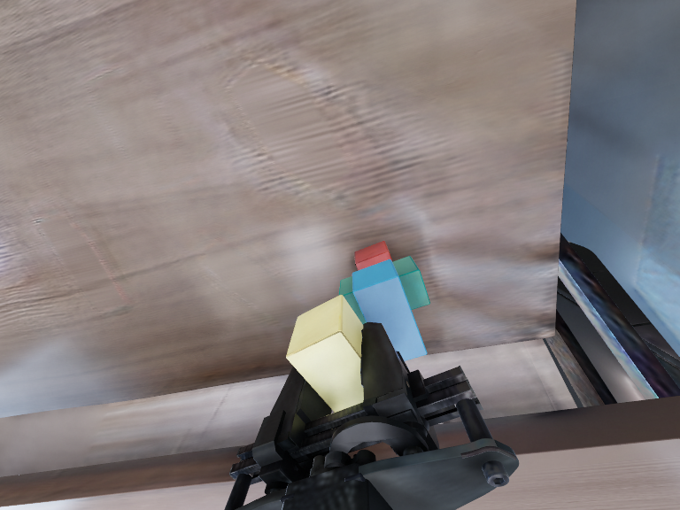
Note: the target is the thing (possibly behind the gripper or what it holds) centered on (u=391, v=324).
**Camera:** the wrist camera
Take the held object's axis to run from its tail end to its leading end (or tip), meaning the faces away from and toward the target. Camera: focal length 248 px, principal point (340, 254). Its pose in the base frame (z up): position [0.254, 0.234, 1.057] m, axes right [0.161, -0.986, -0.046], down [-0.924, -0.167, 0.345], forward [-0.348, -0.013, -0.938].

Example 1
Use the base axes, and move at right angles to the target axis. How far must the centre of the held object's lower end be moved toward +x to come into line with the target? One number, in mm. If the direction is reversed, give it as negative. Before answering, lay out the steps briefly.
Move to the right ≈ 26.7 mm, along [0.29, -0.96, 0.00]
Move further from the camera ≈ 1.1 mm, along [-0.96, -0.29, 0.00]
x: 26.7 × 0.29 + 1.1 × -0.96 = 6.7 mm
Answer: 6.7
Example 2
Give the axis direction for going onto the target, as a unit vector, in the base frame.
[0.00, 0.00, -1.00]
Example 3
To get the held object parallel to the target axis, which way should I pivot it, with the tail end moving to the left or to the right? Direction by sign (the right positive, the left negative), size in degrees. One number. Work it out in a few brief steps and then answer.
Leading end at (348, 344)
20 mm back along its center line: (348, 374)
If it were straight, that would be at (347, 372)
The difference has a component of 1.0 px to the right
At about 2.05 px/mm, that's 1.0 / 2.05 = 0.5 mm
Its tail end leans asin(0.5 / 20) = 1° that way, so its leading end points to the left
Answer: -1
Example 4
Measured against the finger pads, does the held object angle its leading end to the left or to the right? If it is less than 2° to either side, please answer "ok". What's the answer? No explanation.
ok
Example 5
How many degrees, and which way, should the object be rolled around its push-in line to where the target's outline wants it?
8° clockwise.
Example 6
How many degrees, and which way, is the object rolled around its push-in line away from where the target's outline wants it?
8° counterclockwise.
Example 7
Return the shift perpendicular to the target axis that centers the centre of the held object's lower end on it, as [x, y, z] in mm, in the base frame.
[6.7, -25.8, 0.0]
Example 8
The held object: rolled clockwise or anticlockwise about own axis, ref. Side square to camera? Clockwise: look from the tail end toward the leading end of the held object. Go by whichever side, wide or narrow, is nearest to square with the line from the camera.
Anticlockwise
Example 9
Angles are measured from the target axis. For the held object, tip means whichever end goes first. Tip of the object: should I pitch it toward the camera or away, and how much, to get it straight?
Away, 3°
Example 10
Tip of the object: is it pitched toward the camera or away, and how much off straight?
Toward, 3°
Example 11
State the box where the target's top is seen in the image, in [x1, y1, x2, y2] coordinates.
[351, 274, 428, 367]
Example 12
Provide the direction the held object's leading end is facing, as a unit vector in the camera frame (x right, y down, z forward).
[0.01, -0.39, 0.92]
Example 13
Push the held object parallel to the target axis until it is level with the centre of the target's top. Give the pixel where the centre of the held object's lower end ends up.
(348, 326)
